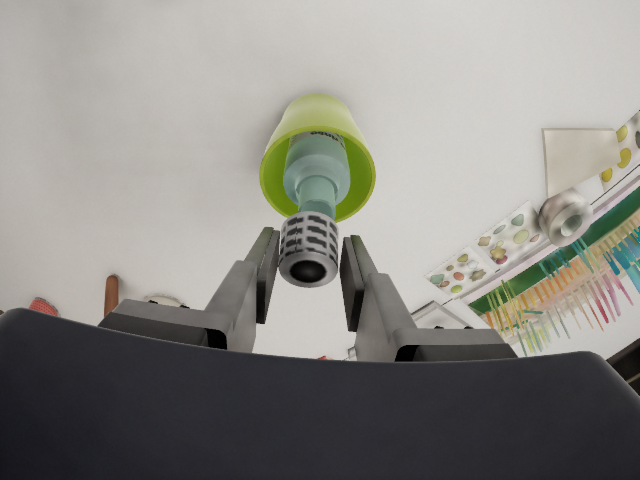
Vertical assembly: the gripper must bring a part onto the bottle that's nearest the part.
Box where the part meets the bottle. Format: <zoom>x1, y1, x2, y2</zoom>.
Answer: <zoom>230, 170, 360, 300</zoom>
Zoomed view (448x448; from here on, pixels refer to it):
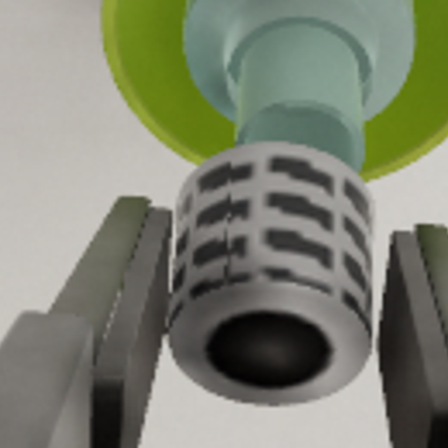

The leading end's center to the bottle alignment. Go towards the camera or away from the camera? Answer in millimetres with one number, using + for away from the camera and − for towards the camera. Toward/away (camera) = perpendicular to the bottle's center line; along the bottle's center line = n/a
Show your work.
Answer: Leading end at (275, 217), bottle at (299, 153)
Gap along the axis ≈ 20.9 mm
Pushed straight on, it lands at (278, 126)
Its miss has a component of 26.0 px towards the camera
Scale that way ≈ 5.27 px/mm
Offset = 26.0 / 5.27 = 4.9 mm
=> 4.9

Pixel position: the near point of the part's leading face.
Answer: (275, 141)

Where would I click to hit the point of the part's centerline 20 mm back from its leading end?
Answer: (269, 331)

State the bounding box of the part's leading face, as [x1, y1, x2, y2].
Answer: [175, 142, 375, 283]

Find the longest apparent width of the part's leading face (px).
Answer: 200 px

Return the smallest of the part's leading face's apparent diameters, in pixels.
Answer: 141 px

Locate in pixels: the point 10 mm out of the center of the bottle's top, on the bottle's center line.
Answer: (299, 194)

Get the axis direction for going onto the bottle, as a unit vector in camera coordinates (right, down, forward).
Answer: [0.00, -0.67, 0.74]

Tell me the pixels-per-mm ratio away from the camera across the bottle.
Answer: 5.2

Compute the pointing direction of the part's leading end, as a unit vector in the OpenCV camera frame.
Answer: [0.02, -0.72, 0.69]

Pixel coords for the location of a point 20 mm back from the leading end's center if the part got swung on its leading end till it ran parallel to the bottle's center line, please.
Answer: (272, 323)

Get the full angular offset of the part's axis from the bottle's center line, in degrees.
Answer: 5°
